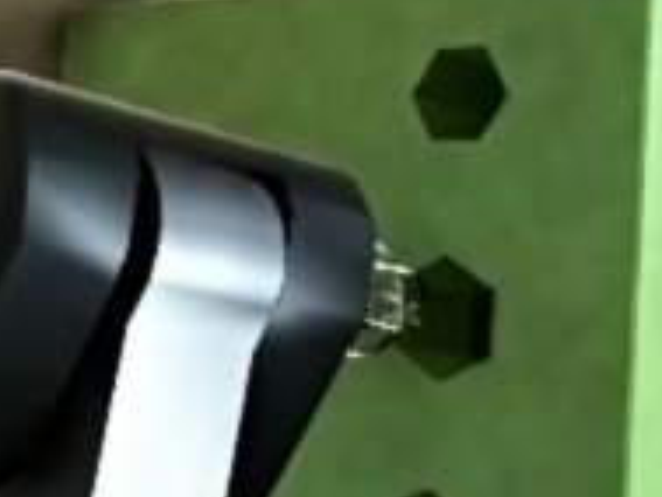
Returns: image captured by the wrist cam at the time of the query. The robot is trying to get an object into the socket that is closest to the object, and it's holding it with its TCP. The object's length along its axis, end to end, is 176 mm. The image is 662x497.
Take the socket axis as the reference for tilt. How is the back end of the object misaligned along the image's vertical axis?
Tilted up
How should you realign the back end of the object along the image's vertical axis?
Tilt it down
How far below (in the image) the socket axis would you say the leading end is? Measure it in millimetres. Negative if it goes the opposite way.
-0.5
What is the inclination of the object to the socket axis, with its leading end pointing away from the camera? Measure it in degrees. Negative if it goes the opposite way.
-10.5
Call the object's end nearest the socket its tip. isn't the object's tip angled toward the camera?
yes
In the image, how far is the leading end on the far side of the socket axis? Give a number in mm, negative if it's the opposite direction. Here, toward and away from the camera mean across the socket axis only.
+3.5
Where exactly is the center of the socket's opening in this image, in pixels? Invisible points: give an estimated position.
(441, 318)
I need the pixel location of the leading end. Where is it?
(413, 310)
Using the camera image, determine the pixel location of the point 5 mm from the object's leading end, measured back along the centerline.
(389, 304)
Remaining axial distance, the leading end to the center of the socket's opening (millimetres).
2.6 mm
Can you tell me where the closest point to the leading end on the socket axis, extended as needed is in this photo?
(432, 316)
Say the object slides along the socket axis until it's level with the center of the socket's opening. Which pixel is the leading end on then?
(422, 311)
